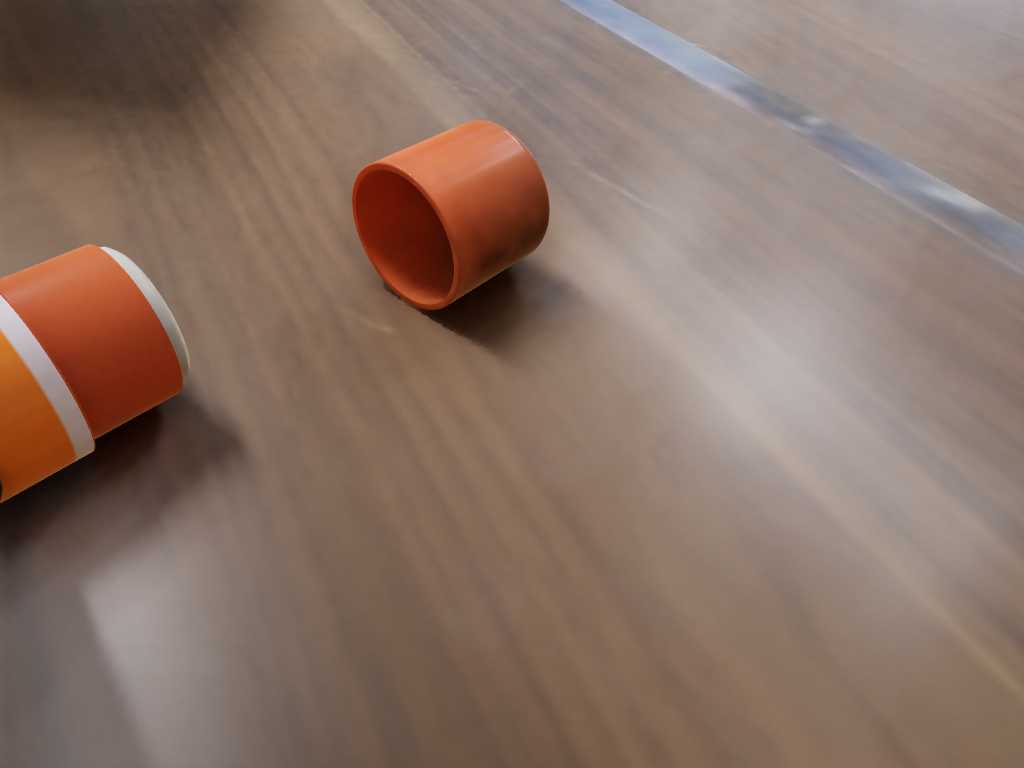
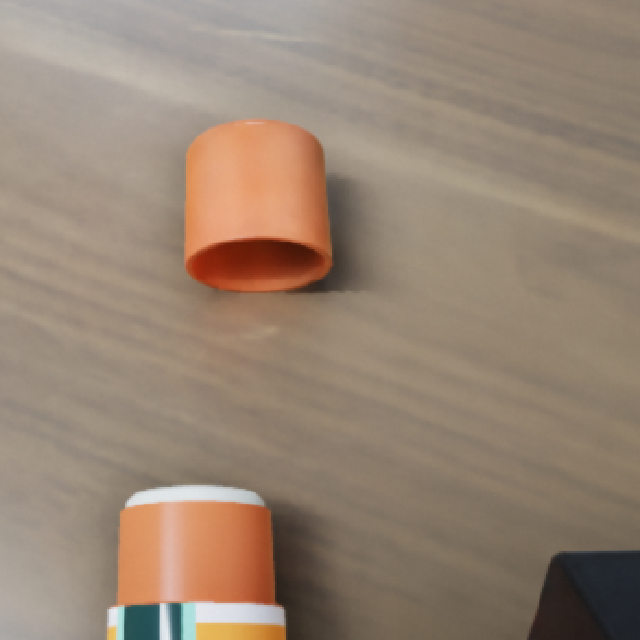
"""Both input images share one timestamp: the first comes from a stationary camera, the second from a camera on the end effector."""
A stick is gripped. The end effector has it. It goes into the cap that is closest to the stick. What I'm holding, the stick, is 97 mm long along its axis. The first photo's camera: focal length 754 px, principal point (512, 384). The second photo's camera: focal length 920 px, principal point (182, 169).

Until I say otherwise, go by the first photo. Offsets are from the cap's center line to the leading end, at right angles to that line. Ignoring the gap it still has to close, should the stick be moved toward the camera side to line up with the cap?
Yes
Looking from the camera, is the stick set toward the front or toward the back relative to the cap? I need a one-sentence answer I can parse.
It is set toward the back.
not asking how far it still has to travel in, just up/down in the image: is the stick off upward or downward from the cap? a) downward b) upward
b
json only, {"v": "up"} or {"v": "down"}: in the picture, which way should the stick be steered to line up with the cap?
{"v": "down"}
